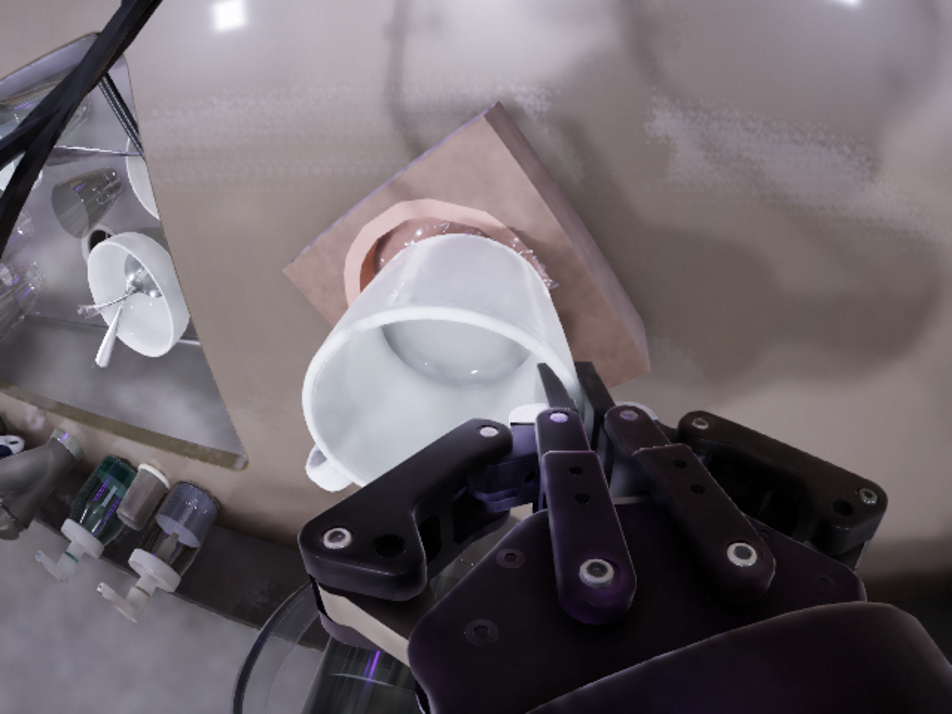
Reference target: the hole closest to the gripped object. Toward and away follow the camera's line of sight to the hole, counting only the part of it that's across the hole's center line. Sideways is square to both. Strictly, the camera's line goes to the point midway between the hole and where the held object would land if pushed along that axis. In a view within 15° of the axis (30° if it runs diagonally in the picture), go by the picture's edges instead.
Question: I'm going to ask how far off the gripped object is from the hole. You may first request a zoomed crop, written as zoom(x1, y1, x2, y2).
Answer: zoom(220, 120, 630, 530)
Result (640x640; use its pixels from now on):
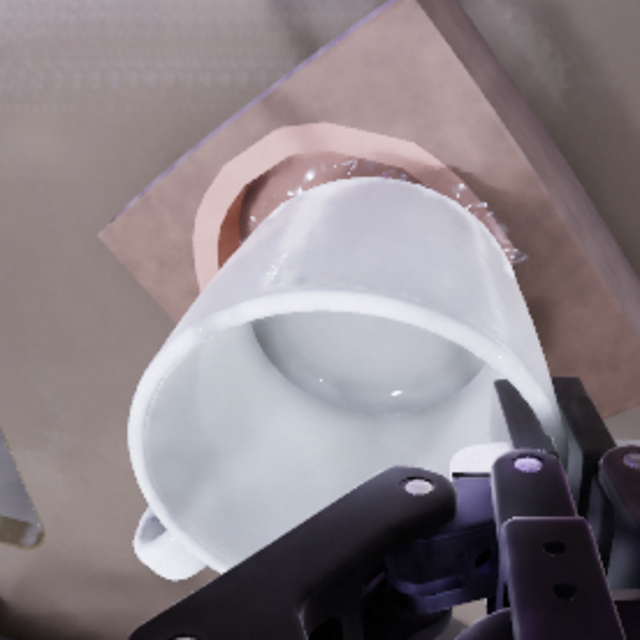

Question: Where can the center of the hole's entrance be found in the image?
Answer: (346, 284)

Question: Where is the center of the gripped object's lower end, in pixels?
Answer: (378, 297)

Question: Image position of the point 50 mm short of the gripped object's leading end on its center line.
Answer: (357, 421)

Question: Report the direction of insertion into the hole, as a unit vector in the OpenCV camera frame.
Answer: [0.18, -0.60, 0.78]

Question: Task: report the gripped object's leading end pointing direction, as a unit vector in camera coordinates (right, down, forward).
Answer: [0.07, -0.61, 0.79]

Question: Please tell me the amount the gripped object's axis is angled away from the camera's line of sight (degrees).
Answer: 32.7°

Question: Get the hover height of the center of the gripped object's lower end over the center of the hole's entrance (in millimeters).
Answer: 13.8 mm

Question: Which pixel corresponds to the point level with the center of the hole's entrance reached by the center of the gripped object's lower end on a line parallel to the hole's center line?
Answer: (388, 271)

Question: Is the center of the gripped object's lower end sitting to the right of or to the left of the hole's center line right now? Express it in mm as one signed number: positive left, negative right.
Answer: -9.7

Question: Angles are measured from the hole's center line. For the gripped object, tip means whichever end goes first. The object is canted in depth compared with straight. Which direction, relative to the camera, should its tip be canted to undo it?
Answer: Toward the camera

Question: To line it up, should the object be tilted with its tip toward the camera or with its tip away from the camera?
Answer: Tilt it 2.6° with its tip toward the camera.

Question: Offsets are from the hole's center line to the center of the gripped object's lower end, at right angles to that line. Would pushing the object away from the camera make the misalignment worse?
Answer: No

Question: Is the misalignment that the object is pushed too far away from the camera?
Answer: No
